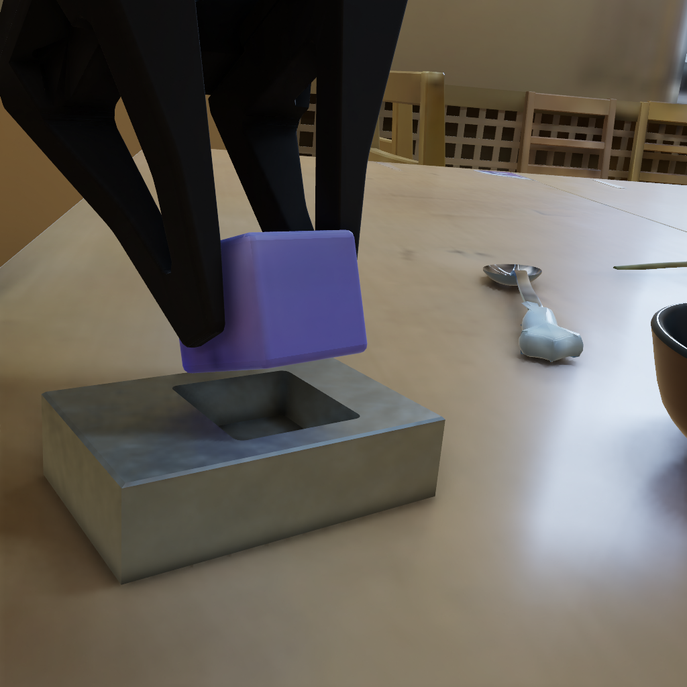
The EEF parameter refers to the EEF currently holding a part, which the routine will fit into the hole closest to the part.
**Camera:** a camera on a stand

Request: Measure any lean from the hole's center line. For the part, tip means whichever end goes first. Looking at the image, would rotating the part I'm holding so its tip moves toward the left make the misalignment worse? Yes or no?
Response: No
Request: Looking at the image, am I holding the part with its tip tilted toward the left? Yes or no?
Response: No
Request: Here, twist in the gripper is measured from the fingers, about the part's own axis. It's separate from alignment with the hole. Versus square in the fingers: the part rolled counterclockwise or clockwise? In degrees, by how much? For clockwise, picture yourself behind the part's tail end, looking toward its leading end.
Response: Counterclockwise, 8°
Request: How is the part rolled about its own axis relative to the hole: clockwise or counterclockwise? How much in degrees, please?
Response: Counterclockwise, 8°
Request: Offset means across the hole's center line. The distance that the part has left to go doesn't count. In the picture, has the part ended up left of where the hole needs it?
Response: No
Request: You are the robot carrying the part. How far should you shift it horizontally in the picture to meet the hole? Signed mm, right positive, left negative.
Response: -1.8 mm
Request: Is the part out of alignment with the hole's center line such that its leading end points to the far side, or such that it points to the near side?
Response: Near side
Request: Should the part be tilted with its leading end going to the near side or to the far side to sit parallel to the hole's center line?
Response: Far side
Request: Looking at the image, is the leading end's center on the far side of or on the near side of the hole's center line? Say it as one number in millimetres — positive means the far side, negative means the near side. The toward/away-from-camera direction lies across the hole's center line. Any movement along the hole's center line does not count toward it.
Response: 0.6
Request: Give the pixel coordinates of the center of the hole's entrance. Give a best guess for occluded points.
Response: (264, 401)
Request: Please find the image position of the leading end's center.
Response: (275, 363)
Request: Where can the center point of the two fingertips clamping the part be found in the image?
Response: (271, 332)
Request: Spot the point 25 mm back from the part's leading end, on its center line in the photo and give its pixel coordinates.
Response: (260, 246)
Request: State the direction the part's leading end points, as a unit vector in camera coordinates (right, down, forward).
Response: [0.12, 0.99, 0.03]
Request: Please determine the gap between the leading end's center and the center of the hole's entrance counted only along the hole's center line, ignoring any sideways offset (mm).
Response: 8.7 mm
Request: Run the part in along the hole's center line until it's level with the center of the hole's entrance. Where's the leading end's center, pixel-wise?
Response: (272, 400)
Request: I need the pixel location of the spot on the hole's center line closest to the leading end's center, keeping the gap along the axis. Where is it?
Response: (266, 363)
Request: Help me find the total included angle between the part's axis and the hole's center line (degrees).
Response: 20°
